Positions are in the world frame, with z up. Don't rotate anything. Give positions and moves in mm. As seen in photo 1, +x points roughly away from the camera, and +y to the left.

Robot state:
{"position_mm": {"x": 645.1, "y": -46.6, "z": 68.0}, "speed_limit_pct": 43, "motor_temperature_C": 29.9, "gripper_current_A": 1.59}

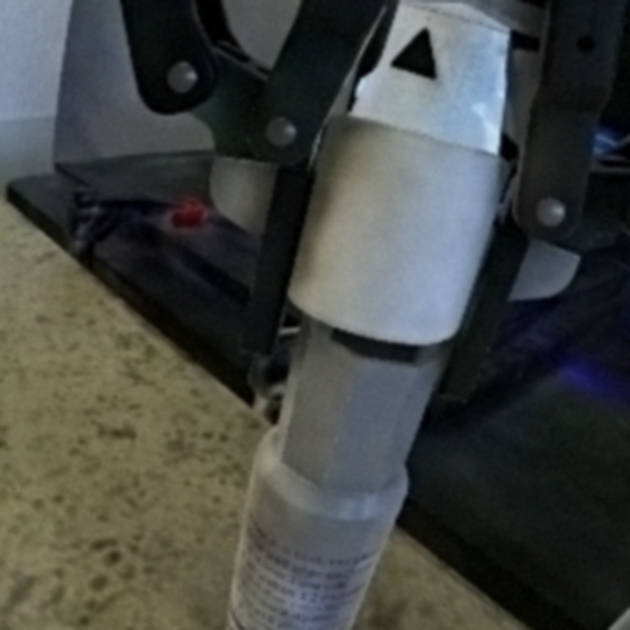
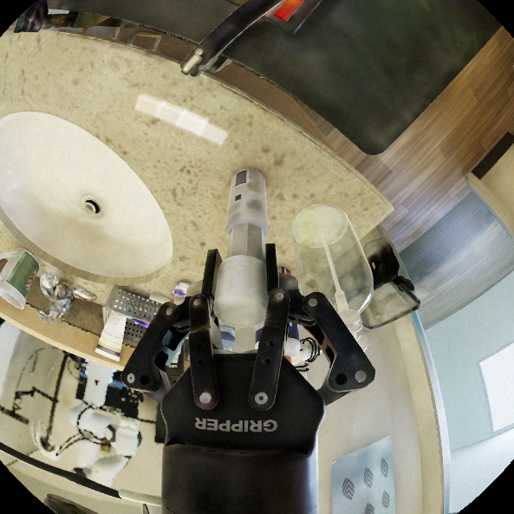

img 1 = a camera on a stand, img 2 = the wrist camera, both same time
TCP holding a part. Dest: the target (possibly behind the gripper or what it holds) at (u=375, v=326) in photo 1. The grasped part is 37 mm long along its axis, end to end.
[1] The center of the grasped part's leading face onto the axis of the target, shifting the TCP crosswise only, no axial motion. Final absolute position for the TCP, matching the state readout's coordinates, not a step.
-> {"x": 645.0, "y": -48.7, "z": 68.0}
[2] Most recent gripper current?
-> 1.59 A
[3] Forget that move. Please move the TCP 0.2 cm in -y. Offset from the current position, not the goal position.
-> {"x": 0.0, "y": -2.0, "z": 0.0}
